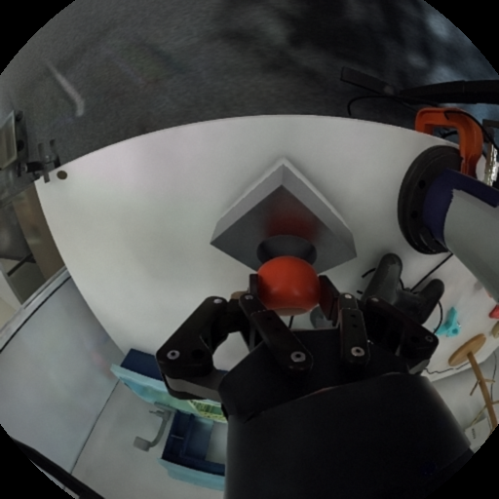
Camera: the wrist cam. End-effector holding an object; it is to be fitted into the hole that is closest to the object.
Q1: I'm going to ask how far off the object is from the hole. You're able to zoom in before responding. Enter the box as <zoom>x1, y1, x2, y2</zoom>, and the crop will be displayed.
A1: <zoom>240, 210, 360, 330</zoom>
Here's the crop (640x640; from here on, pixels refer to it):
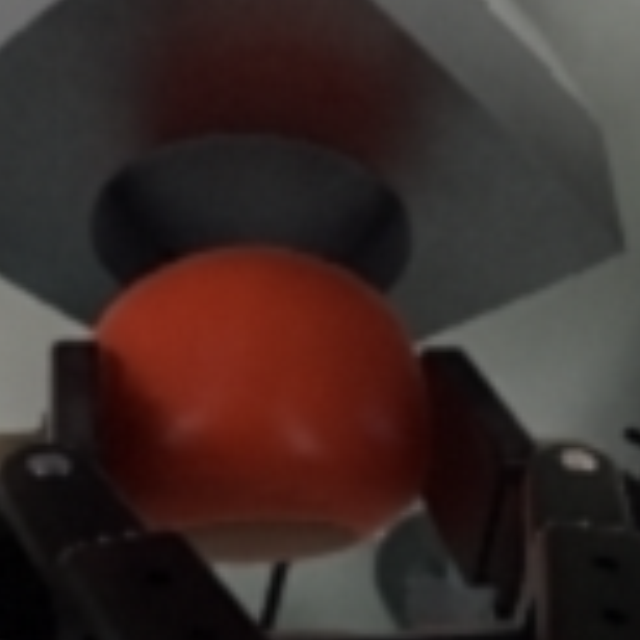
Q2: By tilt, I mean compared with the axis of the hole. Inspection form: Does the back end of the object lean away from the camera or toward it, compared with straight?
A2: The back end leans 9° away from the camera.
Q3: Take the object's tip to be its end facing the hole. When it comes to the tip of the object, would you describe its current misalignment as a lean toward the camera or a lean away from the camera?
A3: Toward
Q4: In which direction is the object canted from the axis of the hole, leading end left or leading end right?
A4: Left
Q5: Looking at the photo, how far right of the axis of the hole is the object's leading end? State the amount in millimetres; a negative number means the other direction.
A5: -0.7
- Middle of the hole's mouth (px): [250, 244]
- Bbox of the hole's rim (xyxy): [89, 135, 412, 331]
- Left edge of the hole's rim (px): [89, 234]
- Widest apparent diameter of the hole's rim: 323 px
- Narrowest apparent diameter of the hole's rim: 196 px
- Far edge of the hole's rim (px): [244, 331]
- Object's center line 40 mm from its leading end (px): [252, 520]
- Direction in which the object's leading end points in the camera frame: [0.03, -0.86, 0.50]
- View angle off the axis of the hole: 53°
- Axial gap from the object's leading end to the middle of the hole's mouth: 9.5 mm
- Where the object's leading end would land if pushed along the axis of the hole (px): [246, 243]
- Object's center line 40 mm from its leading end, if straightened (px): [225, 506]
